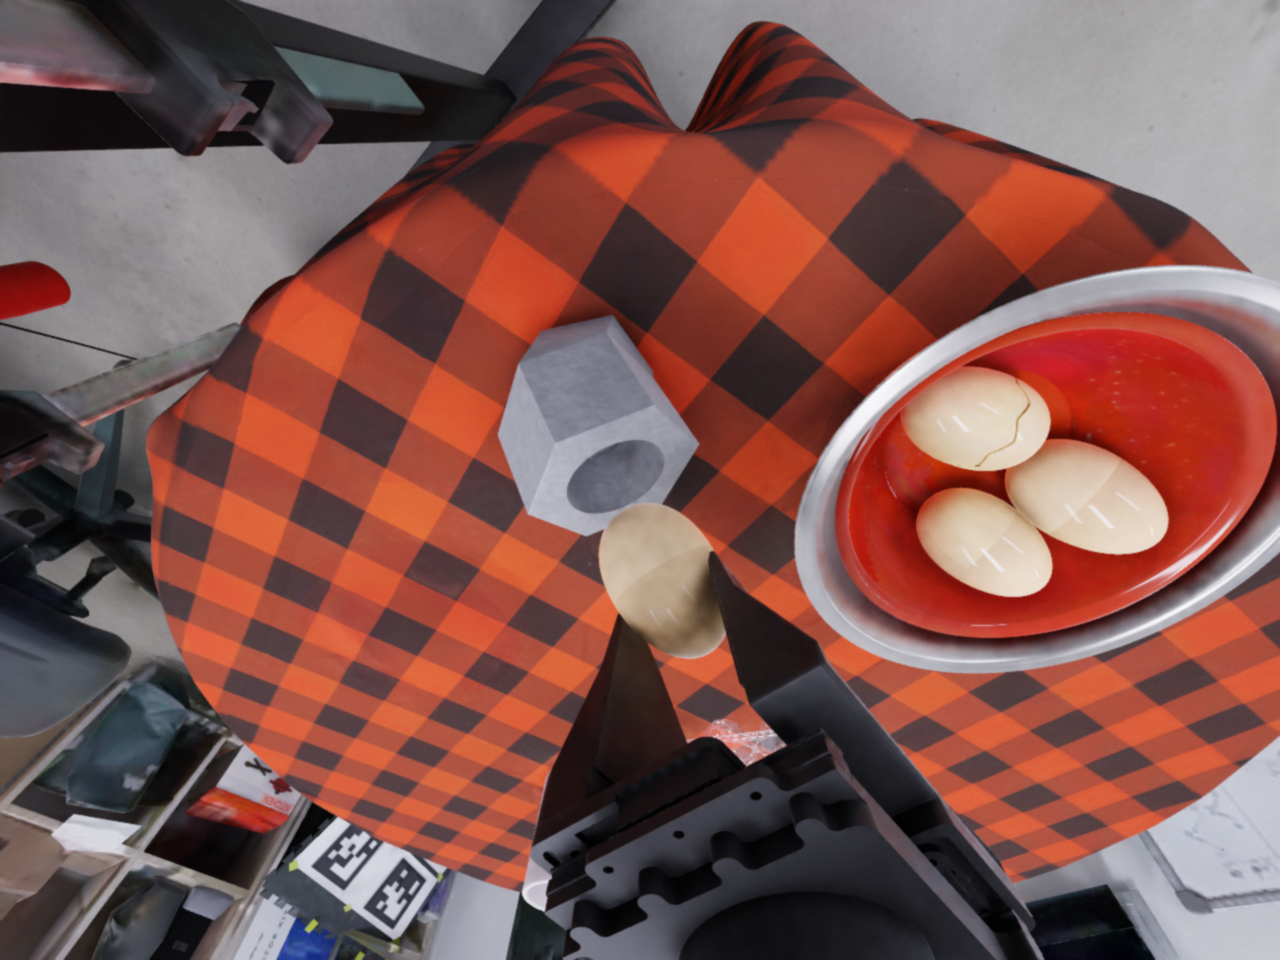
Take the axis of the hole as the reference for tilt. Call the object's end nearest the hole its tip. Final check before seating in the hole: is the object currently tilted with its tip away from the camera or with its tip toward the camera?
It is tilted with its tip 13.6° toward the camera.
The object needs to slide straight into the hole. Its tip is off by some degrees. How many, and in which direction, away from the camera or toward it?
13.6 degrees, toward the camera.
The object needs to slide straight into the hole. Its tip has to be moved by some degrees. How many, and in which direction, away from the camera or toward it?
13.6 degrees, away from the camera.
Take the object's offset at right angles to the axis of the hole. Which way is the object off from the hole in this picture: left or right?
left
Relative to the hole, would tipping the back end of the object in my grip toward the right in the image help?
No
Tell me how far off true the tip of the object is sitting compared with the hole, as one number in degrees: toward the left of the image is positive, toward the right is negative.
4.2°
